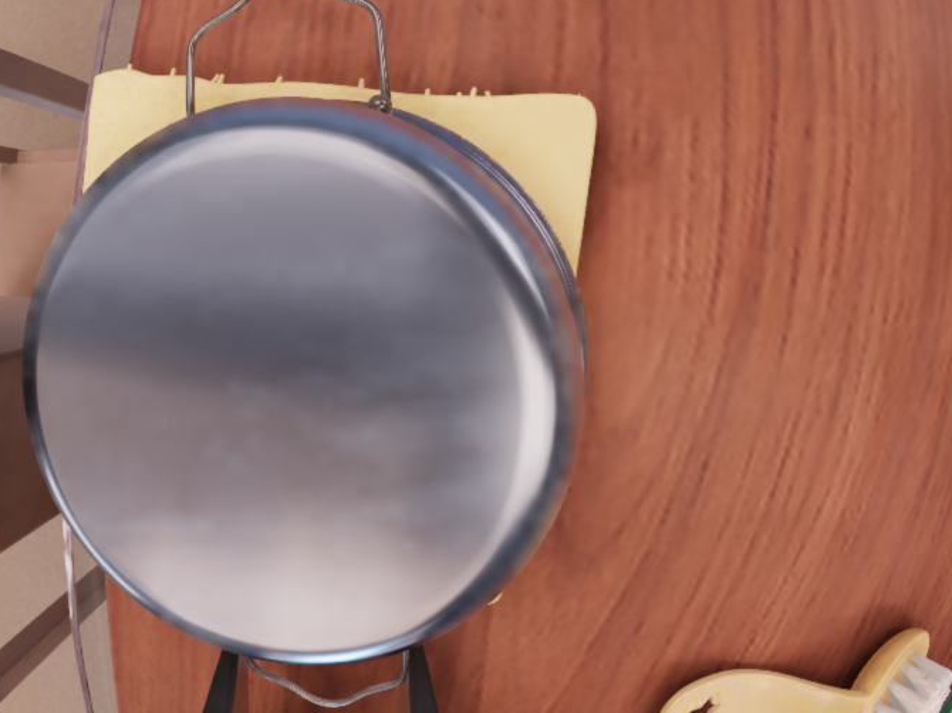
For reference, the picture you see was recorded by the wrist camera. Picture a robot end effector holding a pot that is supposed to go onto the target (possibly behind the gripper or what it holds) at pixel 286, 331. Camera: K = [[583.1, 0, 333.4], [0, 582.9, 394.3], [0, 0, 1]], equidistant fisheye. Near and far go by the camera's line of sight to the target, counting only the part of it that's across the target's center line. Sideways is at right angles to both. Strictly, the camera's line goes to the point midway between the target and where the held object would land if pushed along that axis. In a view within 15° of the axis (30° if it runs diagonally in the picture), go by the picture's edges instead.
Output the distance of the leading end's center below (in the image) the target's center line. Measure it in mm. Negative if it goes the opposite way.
+9
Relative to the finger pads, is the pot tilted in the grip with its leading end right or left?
right
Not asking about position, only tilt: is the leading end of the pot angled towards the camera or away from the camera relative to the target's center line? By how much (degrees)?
towards, 1 degree
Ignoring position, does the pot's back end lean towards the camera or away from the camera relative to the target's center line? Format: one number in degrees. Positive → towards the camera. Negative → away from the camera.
-1
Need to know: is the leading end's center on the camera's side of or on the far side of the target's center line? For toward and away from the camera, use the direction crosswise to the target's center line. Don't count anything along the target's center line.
camera's side
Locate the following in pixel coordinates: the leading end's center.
(312, 374)
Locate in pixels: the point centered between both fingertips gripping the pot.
(325, 644)
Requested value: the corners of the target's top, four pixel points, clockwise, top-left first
(92, 72), (597, 103), (498, 613), (66, 511)
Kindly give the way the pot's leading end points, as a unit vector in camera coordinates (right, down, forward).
[0.21, -0.23, 0.95]
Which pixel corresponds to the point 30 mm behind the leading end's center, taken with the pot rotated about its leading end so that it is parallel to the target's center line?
(260, 414)
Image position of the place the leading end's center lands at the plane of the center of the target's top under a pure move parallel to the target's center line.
(317, 370)
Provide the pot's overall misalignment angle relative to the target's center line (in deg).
2 degrees
